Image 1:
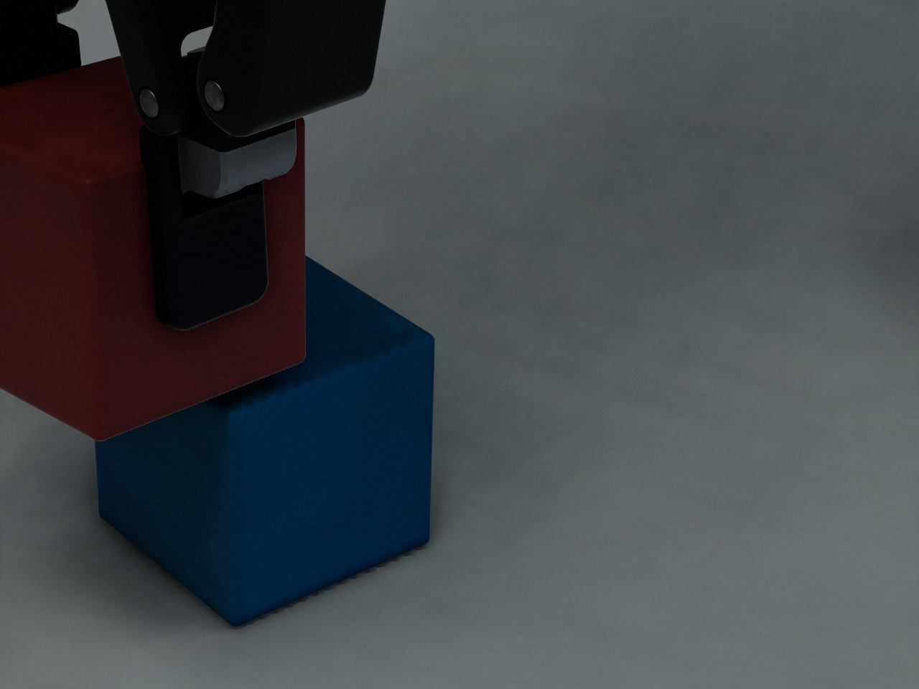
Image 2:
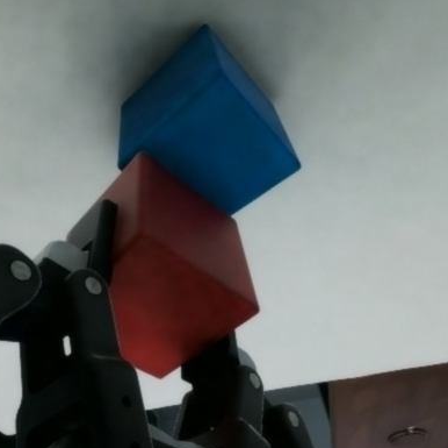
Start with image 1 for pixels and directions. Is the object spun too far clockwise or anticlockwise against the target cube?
anticlockwise
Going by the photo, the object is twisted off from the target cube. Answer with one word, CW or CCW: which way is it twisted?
CCW
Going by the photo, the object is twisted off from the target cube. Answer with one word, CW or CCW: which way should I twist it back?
CW
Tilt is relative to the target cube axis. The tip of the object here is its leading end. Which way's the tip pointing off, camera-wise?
Toward the camera.
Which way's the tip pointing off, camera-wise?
Toward the camera.
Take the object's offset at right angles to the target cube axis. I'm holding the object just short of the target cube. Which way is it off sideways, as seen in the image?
Left.
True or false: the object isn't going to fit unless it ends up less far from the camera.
False
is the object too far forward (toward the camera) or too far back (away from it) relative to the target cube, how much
too far forward, 20 mm
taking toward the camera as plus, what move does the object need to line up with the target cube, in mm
-20 mm
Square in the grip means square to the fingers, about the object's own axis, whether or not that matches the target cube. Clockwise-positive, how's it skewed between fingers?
-2°
